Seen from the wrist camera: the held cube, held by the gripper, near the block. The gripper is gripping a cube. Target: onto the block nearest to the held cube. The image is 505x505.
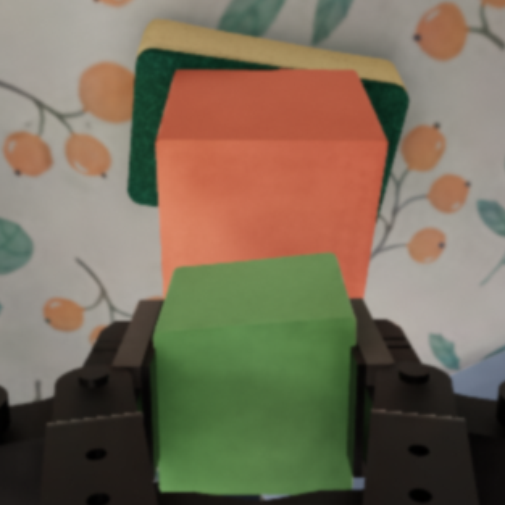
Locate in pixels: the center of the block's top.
(268, 241)
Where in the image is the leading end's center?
(254, 328)
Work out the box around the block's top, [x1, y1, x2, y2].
[153, 136, 388, 330]
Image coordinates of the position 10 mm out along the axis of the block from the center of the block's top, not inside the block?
(268, 258)
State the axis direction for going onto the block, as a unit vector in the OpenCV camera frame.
[-0.02, -0.52, 0.86]
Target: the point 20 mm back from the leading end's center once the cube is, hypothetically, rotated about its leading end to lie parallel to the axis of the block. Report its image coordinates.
(255, 387)
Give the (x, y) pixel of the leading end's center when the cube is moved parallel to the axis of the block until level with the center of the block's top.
(253, 203)
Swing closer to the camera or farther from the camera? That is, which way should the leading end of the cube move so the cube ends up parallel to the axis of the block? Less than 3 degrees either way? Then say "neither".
closer
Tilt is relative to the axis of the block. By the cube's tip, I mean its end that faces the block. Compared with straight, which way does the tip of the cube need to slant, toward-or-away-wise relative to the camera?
Toward the camera
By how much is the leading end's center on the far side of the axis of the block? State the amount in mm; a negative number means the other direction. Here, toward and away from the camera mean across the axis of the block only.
-14.0
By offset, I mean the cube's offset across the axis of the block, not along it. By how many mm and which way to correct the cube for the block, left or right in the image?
4.4 mm right
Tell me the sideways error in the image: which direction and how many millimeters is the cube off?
Left, 4.4 mm
